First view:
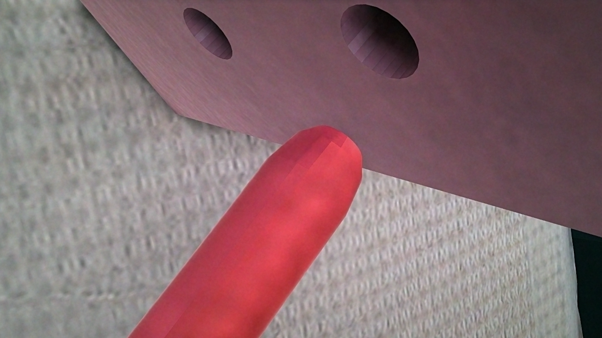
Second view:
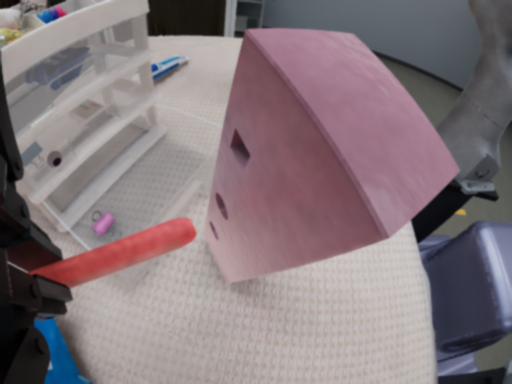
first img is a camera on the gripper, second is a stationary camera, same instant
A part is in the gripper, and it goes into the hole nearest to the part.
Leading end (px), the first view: (338, 145)
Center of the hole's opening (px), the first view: (378, 43)
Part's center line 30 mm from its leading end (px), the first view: (219, 300)
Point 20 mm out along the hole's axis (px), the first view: (307, 126)
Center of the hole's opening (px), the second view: (221, 206)
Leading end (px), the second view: (193, 227)
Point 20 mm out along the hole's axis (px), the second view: (186, 220)
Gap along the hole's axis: 18 mm
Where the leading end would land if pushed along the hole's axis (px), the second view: (226, 214)
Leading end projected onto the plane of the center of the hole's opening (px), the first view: (399, 69)
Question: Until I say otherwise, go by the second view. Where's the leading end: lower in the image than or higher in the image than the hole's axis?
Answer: Lower
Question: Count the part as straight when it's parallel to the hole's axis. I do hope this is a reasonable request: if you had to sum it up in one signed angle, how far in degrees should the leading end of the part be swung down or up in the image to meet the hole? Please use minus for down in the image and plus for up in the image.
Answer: +2°
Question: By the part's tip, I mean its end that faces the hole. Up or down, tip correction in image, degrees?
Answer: Up 2°
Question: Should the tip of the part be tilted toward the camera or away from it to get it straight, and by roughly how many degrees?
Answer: Toward the camera, 2°
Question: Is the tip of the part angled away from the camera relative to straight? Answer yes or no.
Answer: yes
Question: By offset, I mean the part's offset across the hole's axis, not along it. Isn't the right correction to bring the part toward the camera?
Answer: No
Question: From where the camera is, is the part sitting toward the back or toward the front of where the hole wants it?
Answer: front
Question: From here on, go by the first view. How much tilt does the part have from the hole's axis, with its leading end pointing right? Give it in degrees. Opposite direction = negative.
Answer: -1
